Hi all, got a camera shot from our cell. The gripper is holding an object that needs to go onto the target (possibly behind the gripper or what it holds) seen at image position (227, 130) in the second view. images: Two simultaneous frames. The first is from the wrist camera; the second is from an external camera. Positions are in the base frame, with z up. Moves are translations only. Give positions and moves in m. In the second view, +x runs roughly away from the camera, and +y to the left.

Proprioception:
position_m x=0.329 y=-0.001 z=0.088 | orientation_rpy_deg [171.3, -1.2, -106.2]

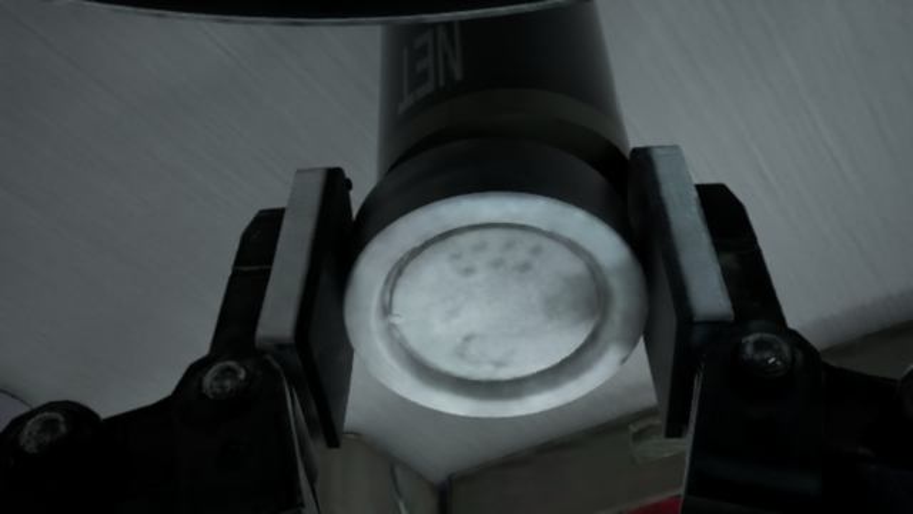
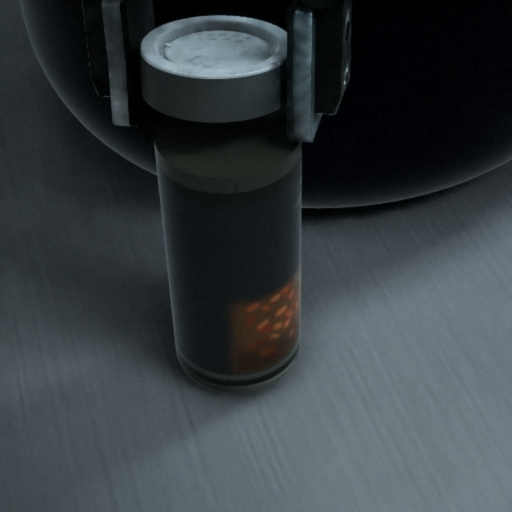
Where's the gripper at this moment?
x=0.329 y=-0.001 z=0.088

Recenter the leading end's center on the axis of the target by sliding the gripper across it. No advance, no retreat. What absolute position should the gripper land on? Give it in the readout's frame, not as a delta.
x=0.325 y=-0.003 z=0.088
